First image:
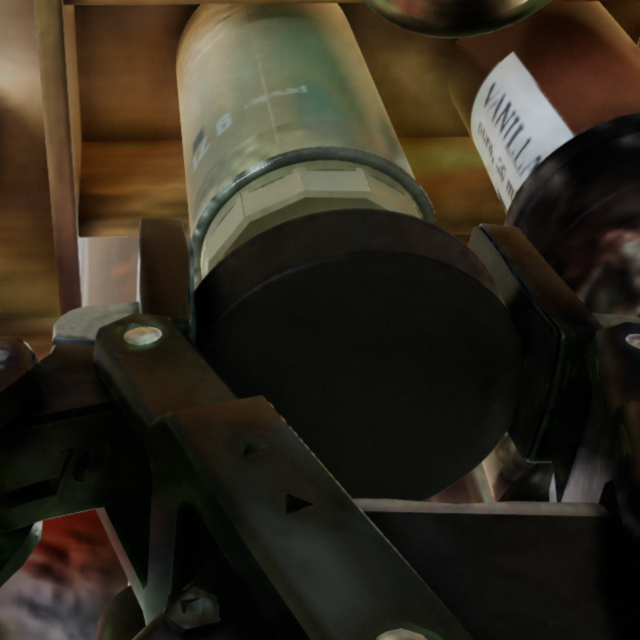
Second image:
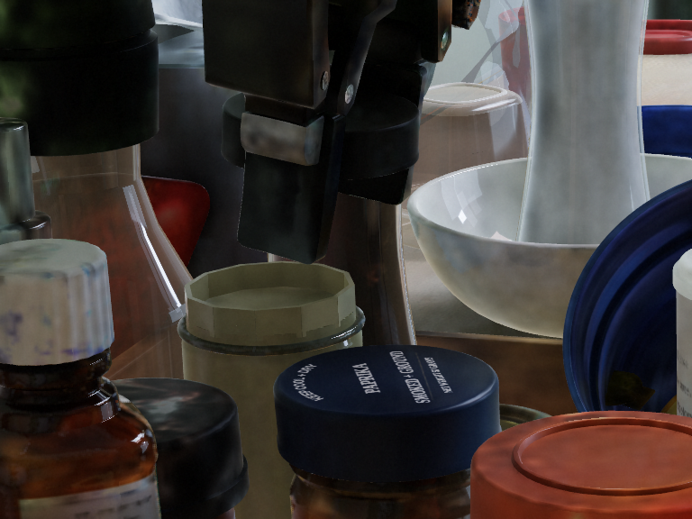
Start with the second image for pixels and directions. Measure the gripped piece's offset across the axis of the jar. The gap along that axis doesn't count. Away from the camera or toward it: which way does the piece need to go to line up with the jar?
away

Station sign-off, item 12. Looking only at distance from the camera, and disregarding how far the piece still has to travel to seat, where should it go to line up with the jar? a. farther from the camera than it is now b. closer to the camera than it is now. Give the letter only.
a

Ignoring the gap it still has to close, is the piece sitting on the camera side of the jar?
Yes

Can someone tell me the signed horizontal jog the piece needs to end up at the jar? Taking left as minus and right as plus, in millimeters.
-14.5 mm

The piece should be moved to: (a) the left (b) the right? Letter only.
a

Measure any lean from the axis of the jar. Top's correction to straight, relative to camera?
2.1° away from the camera.

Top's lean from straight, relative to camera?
2.1° toward the camera.

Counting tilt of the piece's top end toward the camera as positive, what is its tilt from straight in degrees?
2.1°

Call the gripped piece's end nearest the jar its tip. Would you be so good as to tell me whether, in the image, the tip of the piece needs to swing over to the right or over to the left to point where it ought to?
It needs to swing 3.9° over to the right.

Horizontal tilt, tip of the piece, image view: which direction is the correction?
Right

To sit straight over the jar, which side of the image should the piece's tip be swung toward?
Right
